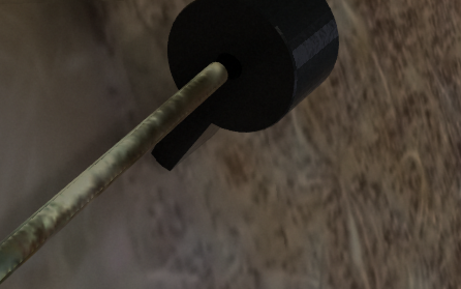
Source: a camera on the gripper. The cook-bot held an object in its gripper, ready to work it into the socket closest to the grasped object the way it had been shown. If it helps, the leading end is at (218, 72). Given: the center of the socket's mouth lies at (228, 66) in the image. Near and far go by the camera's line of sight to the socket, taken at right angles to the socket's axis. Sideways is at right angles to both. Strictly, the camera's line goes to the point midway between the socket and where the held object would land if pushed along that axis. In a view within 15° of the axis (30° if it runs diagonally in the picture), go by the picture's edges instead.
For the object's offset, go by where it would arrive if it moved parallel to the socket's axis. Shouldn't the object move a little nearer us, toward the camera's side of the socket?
Yes

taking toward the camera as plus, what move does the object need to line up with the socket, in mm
+1.6 mm

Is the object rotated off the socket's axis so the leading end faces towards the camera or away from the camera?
towards

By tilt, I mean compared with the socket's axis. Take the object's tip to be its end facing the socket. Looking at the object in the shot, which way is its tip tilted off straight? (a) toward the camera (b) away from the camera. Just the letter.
a

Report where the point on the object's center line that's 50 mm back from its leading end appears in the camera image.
(59, 193)

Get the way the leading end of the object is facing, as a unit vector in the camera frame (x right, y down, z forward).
[0.60, -0.40, 0.69]

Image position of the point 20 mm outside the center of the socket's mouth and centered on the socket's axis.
(175, 106)

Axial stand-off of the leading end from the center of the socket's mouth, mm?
1.9 mm

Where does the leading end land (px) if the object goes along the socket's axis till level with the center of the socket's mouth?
(222, 69)

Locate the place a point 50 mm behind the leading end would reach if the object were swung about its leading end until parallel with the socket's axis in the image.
(68, 185)

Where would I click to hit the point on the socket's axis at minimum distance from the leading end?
(224, 69)
